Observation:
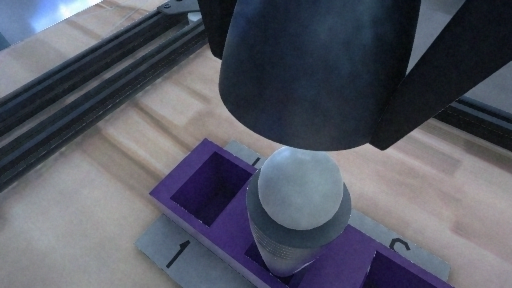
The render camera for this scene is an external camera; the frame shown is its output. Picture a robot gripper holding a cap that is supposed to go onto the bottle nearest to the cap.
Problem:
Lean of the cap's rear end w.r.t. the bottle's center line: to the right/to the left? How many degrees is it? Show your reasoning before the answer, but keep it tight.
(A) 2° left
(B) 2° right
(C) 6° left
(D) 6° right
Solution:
Leading end at (303, 89)
20 mm back along its center line: (324, 13)
If it were straight, that would be at (314, 18)
The difference has a component of 9.5 px to the right
At about 4.76 px/mm, that's 9.5 / 4.76 = 2.0 mm
Its rear end leans asin(2.0 / 20) = 6° that way, so its leading end points to the left
=> D
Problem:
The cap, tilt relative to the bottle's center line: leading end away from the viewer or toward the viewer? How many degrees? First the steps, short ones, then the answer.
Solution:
Leading end at (303, 89)
20 mm back along its center line: (324, 13)
If it were straight, that would be at (314, 18)
The difference has a component of 8.2 px away from the viewer
At about 2.54 px/mm, that's 8.2 / 2.54 = 3.2 mm
Its rear end leans asin(3.2 / 20) = 9° that way, so its leading end points toward the viewer
=> toward, 9°
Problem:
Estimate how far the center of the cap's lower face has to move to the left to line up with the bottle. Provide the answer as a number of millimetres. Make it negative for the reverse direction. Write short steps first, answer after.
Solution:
Leading end at (303, 89), bottle at (304, 163)
Gap along the axis ≈ 33.1 mm
Pushed straight on, it lands at (293, 158)
Its miss has a component of 11.3 px to the left
Scale that way ≈ 2.83 px/mm
Offset = 11.3 / 2.83 = 4.0 mm
=> -4.0
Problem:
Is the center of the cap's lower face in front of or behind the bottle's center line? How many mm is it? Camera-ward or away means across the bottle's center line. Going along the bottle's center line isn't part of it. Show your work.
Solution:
Leading end at (303, 89), bottle at (304, 163)
Gap along the axis ≈ 33.1 mm
Pushed straight on, it lands at (293, 158)
Its miss has a component of 3.0 px away from the viewer
Scale that way ≈ 2.33 px/mm
Offset = 3.0 / 2.33 = 1.3 mm
=> behind, 1.3 mm
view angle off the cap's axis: 57°
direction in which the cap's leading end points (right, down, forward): [-0.11, 0.69, 0.71]
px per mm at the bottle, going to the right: 2.9
